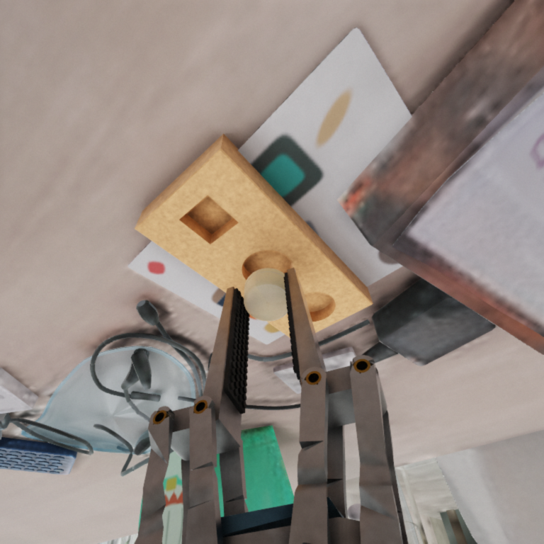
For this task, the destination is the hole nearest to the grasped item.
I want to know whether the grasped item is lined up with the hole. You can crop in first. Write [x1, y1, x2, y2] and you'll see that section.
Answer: [220, 240, 320, 340]
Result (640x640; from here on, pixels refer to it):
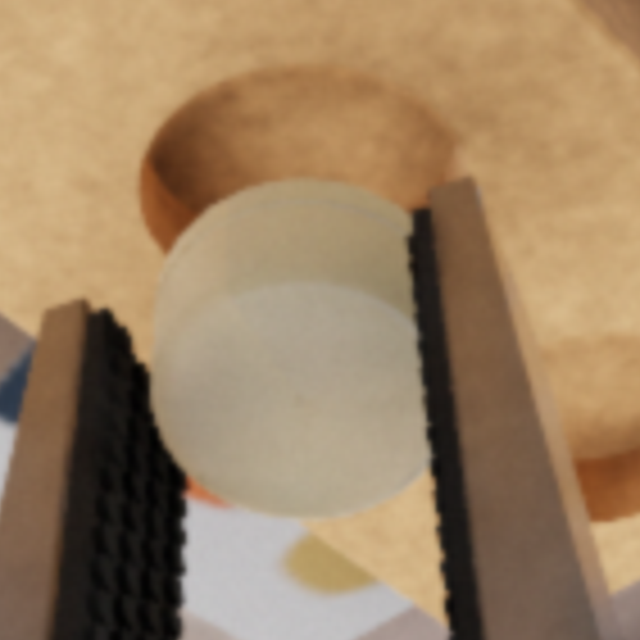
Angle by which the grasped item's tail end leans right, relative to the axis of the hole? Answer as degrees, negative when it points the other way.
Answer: -2
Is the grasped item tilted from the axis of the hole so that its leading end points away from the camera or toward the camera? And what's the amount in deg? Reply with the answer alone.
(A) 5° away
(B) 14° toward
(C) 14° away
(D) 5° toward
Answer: C
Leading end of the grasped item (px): (306, 307)
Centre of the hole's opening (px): (303, 191)
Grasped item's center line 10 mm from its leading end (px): (305, 362)
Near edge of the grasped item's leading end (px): (301, 175)
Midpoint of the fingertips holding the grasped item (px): (294, 343)
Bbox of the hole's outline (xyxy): [138, 64, 467, 305]
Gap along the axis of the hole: 17 mm
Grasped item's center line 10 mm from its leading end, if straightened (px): (309, 381)
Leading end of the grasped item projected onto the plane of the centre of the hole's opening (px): (301, 192)
